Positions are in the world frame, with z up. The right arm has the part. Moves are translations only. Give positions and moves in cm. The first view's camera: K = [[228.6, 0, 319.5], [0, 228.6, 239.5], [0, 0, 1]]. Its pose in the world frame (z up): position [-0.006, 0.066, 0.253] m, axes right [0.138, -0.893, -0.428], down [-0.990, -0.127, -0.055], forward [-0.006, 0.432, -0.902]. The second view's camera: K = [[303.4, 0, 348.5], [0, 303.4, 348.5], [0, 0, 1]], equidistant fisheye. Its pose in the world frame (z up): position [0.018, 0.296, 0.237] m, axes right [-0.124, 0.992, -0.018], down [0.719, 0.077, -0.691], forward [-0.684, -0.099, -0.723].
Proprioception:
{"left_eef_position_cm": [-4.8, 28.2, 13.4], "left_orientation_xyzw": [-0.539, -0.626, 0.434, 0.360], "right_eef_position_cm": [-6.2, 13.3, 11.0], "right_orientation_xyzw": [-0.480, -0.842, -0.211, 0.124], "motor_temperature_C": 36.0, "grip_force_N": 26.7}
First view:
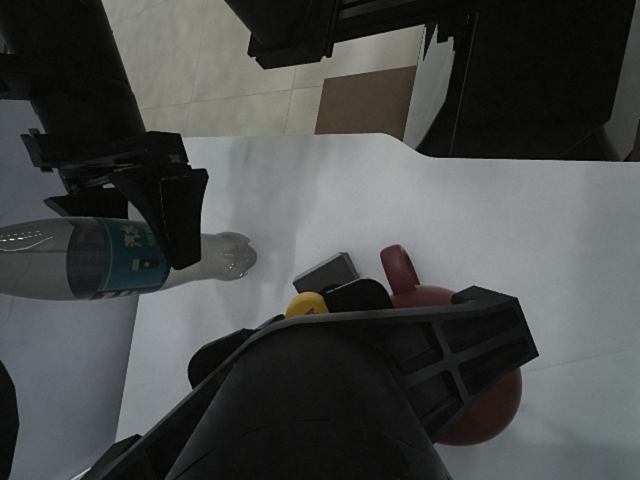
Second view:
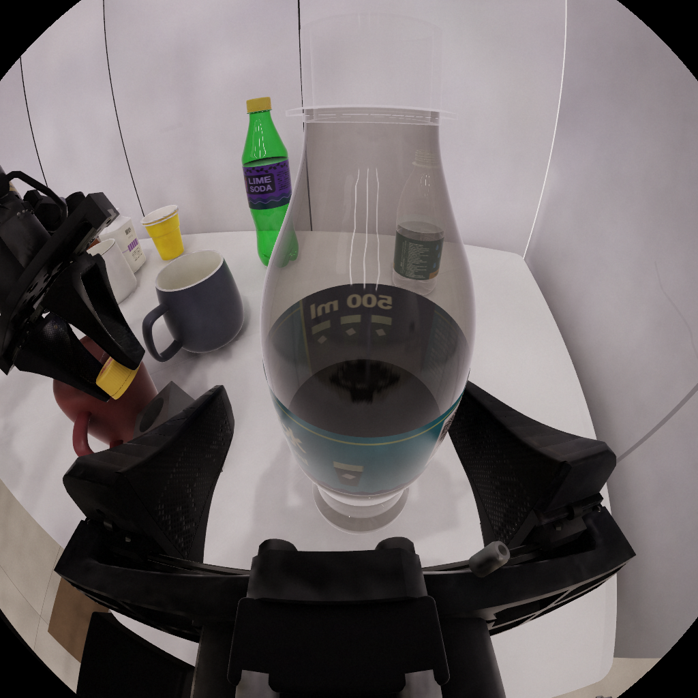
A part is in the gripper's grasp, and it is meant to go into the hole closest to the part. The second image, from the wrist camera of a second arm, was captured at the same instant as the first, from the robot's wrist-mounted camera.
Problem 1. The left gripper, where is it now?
[-4.8, 28.2, 13.4]
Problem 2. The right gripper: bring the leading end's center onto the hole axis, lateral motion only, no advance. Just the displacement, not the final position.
[0.1, -2.0, -1.0]
